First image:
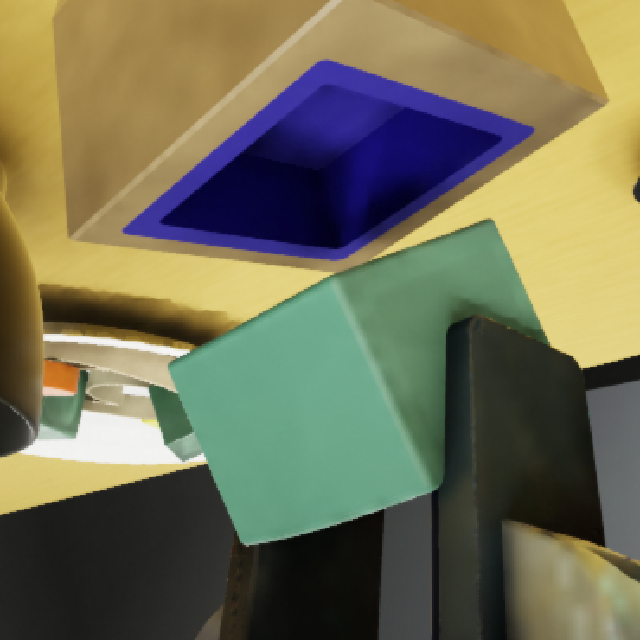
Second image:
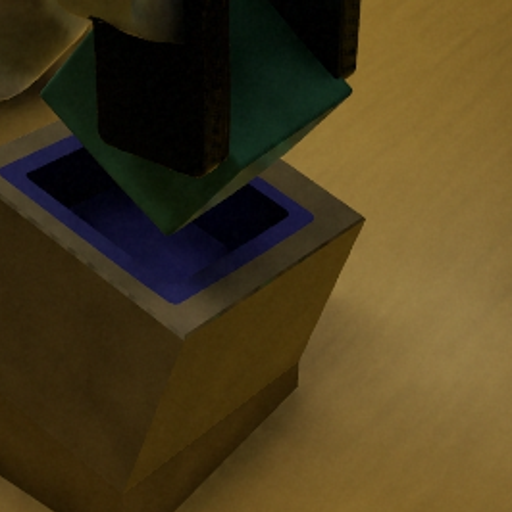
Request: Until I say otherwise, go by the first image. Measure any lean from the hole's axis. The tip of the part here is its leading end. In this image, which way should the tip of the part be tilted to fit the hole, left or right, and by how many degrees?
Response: Right, 10 degrees

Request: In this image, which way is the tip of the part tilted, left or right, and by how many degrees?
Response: Left, 10 degrees

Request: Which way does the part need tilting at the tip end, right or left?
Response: Right

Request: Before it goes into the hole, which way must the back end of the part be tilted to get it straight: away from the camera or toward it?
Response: The back end must be tilted 19° toward the camera.

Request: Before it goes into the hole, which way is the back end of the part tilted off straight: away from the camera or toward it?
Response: The back end is tilted 19° away from the camera.

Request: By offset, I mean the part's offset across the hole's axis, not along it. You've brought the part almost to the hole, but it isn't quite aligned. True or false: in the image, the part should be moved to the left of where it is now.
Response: False

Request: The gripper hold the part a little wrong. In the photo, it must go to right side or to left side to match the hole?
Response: Right side

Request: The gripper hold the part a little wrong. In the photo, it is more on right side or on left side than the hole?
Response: Left side
